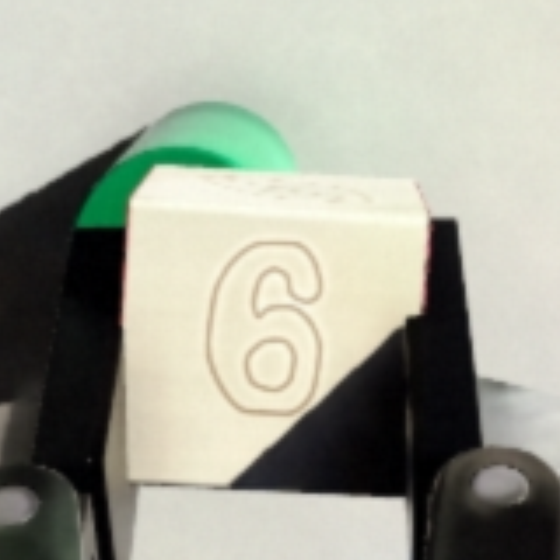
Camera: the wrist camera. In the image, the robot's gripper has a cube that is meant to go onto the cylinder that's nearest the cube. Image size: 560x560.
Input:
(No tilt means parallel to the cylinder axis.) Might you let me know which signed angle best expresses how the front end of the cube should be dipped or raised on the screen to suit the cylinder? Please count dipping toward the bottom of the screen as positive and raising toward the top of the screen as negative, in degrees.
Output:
-2°
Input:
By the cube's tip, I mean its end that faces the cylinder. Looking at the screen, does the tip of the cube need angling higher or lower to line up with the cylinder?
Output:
Higher
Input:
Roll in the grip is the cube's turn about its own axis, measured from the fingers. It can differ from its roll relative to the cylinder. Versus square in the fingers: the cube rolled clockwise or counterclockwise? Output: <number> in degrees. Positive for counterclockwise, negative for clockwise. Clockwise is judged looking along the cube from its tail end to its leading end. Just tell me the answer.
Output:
-5
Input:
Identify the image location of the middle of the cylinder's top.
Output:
[177, 258]
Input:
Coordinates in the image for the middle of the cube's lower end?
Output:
[277, 295]
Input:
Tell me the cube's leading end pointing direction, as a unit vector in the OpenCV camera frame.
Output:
[-0.05, -0.11, 0.99]
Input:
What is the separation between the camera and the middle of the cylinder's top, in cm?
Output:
23.5 cm
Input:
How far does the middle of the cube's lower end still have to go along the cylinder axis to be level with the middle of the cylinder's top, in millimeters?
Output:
Can't tell exactly when looking along the axis: about 17 to 42 mm. A side view would settle it.
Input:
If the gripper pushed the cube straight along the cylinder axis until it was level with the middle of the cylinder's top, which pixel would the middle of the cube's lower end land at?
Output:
[283, 257]
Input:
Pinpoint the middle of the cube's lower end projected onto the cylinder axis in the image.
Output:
[160, 297]
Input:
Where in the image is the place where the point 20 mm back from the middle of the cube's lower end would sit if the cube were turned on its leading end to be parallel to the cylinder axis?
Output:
[270, 337]
